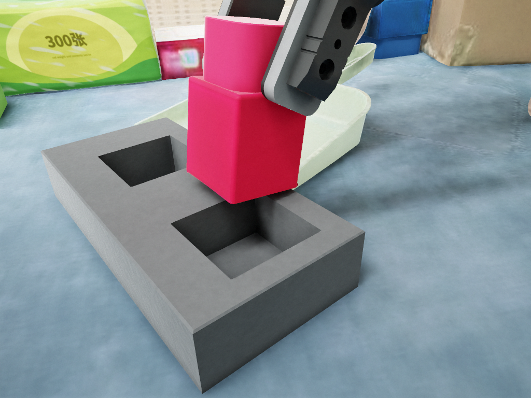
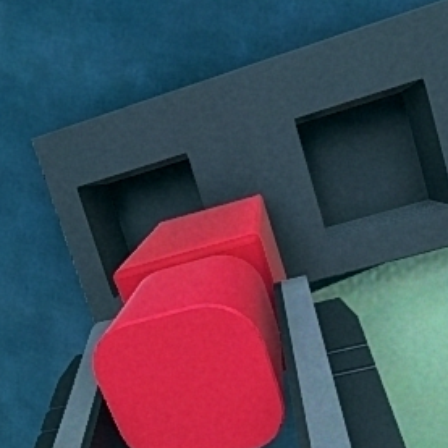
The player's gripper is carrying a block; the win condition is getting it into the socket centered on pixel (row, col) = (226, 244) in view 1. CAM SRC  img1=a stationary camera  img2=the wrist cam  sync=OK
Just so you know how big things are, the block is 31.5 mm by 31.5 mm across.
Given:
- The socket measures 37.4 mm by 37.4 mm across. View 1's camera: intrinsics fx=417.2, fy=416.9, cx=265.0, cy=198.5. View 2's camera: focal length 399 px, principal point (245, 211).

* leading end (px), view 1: (241, 179)
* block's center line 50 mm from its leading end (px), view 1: (251, 45)
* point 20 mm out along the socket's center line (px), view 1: (241, 176)
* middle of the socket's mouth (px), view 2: (149, 227)
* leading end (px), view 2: (225, 257)
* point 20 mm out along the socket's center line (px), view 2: (123, 239)
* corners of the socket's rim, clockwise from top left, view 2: (76, 187), (187, 152), (223, 268), (113, 298)
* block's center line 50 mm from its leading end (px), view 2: (196, 361)
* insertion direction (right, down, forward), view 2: [0.10, -0.12, 0.99]
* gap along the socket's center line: 4 mm
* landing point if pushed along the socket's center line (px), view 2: (227, 254)
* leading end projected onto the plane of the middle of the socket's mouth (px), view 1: (242, 189)
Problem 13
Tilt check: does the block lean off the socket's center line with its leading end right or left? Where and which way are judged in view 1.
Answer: left
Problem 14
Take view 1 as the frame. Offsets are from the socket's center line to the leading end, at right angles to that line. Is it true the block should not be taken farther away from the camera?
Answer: Yes
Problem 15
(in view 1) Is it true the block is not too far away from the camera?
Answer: No
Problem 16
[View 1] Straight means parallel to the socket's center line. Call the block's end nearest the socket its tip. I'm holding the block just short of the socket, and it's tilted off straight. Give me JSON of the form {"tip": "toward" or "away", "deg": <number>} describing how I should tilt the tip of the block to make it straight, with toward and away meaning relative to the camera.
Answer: {"tip": "away", "deg": 5}
